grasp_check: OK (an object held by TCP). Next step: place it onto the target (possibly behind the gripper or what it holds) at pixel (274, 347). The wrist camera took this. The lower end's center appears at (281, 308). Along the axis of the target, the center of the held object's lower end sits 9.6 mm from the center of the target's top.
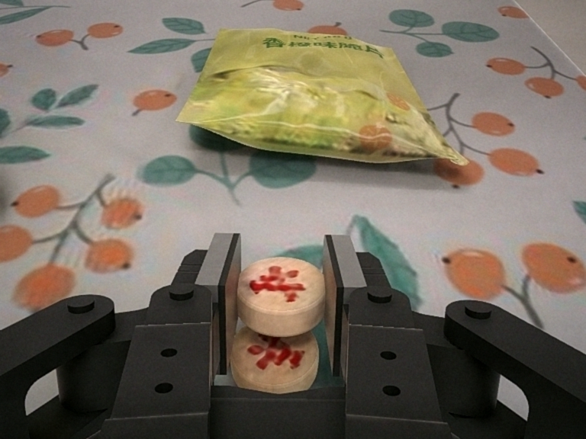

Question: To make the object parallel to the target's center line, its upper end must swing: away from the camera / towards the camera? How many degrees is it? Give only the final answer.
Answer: Towards, 9°
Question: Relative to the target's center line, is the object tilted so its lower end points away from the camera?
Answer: No
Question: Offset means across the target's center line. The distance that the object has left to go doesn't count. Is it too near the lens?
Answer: No
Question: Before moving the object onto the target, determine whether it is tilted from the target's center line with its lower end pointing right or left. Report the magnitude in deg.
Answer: 0°
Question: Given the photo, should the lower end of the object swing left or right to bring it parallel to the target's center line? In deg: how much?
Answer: 0°
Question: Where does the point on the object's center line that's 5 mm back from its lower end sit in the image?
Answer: (281, 294)
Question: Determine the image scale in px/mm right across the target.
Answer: 3.6
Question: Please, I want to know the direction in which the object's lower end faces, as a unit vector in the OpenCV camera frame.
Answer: [-0.02, 0.86, 0.51]
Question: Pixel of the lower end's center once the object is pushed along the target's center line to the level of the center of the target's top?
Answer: (281, 331)
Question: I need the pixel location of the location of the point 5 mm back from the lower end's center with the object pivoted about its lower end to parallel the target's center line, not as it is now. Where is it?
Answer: (281, 296)
